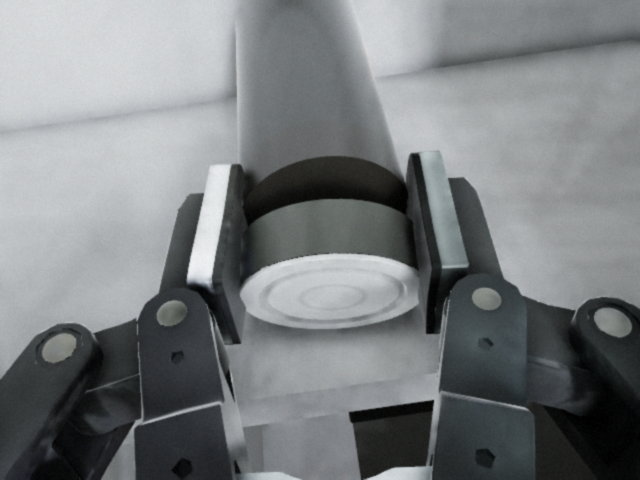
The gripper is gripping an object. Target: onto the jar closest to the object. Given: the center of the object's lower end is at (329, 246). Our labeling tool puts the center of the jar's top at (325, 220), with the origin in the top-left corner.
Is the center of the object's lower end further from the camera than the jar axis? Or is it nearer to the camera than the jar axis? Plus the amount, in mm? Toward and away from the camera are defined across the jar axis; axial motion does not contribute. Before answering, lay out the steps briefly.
Leading end at (329, 246), jar at (325, 220)
Gap along the axis ≈ 7.2 mm
Pushed straight on, it lands at (326, 222)
Its miss has a component of 1.9 px further from the camera
Scale that way ≈ 2.78 px/mm
Offset = 1.9 / 2.78 = 0.7 mm
Answer: 0.7 mm further
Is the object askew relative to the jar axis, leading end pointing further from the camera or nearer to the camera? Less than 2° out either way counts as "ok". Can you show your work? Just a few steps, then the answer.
Leading end at (329, 246)
10 mm back along its center line: (332, 286)
If it were straight, that would be at (335, 281)
The difference has a component of 5.1 px further from the camera
At about 2.6 px/mm, that's 5.1 / 2.6 = 2.0 mm
Its rear end leans asin(2.0 / 10) = 12° that way, so its leading end points nearer to the camera
Answer: Nearer
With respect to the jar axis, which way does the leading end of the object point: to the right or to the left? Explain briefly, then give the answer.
Leading end at (329, 246)
10 mm back along its center line: (332, 286)
If it were straight, that would be at (335, 281)
The difference has a component of 4.1 px to the left
At about 4.57 px/mm, that's 4.1 / 4.57 = 0.9 mm
Its rear end leans asin(0.9 / 10) = 5° that way, so its leading end points to the right
Answer: Right
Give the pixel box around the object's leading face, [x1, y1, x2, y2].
[241, 198, 418, 281]
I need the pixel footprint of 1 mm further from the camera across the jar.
2.8
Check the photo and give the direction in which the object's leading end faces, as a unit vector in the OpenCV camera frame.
[-0.04, -0.88, 0.46]
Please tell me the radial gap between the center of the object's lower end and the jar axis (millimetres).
0.7
